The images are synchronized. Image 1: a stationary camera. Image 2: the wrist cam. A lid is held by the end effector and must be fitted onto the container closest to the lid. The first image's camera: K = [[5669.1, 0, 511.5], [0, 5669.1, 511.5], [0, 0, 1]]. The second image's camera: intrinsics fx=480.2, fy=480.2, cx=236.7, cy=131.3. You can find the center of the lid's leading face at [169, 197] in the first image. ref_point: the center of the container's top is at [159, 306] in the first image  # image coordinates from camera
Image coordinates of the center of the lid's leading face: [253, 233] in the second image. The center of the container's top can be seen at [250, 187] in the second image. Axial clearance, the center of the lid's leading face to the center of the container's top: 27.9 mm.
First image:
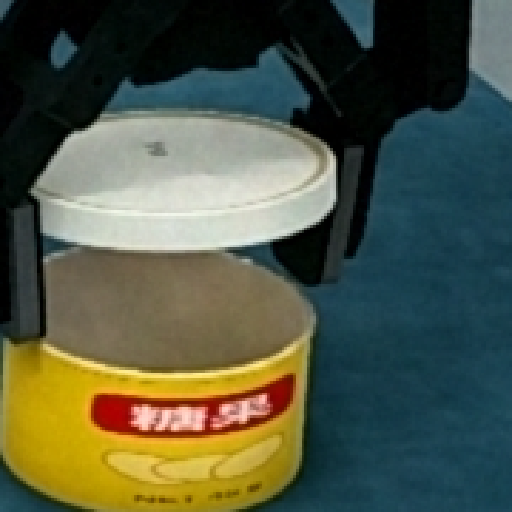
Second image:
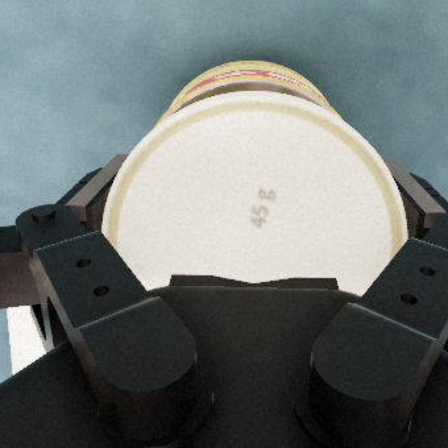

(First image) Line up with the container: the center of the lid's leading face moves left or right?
Left

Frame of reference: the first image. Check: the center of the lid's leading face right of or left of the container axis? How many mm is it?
Right, 0.8 mm
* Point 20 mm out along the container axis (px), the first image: [164, 227]
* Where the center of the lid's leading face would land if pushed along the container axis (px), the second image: [251, 190]
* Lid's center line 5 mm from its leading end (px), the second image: [253, 241]

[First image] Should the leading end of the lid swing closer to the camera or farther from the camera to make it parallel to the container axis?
Farther

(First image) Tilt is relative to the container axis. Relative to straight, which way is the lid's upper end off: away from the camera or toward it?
Its upper end is off away from the camera.
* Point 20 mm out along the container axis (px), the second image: [251, 216]
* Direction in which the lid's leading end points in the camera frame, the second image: [0.03, -0.17, 0.98]
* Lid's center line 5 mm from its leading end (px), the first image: [169, 176]

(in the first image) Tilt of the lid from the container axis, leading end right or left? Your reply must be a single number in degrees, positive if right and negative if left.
+4

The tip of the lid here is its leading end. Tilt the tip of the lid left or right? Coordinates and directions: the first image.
Left
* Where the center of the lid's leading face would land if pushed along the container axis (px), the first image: [162, 307]

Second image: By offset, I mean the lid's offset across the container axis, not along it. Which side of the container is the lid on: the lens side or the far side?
the far side

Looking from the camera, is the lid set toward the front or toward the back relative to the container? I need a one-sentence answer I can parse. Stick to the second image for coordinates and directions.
It is set toward the back.
